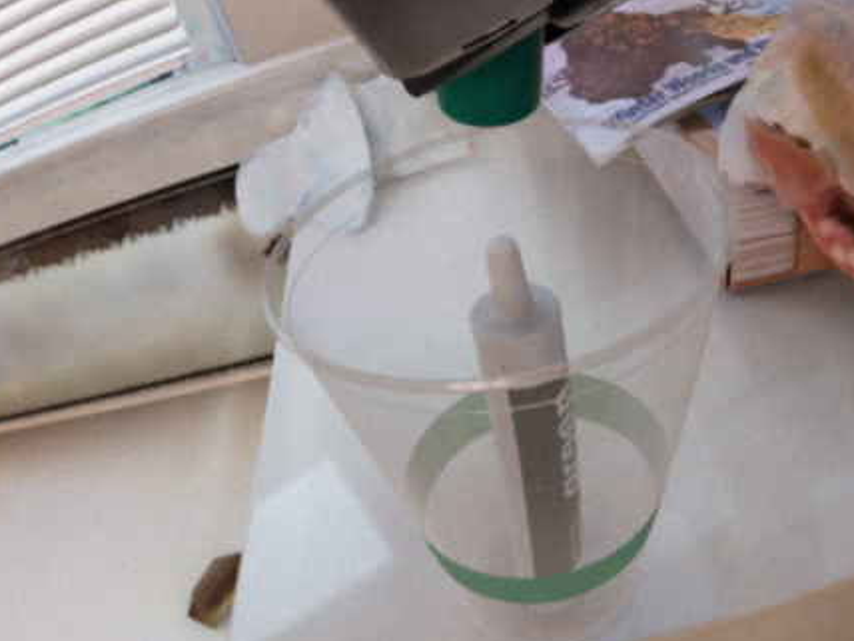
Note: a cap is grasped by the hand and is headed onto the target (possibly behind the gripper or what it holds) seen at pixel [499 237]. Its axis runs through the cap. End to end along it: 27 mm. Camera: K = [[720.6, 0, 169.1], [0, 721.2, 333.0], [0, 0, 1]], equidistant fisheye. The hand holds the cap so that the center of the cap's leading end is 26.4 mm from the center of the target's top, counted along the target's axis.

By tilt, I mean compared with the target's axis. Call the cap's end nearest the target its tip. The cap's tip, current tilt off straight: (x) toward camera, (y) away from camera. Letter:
y

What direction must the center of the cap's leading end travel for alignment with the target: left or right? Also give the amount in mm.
4.2 mm left

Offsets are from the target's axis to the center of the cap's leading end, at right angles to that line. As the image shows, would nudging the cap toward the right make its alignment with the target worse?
Yes

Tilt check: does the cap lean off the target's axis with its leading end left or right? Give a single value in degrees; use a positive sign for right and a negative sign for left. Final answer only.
-11

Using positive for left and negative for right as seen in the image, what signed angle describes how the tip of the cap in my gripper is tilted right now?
11°

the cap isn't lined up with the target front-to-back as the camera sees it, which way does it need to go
back, away from the camera

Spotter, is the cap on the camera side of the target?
Yes
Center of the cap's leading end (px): (490, 98)
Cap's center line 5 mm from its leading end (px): (488, 70)
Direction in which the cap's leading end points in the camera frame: [0.28, 0.67, 0.68]
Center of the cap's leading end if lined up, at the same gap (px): (463, 97)
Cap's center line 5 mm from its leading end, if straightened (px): (482, 68)
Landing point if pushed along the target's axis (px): (524, 243)
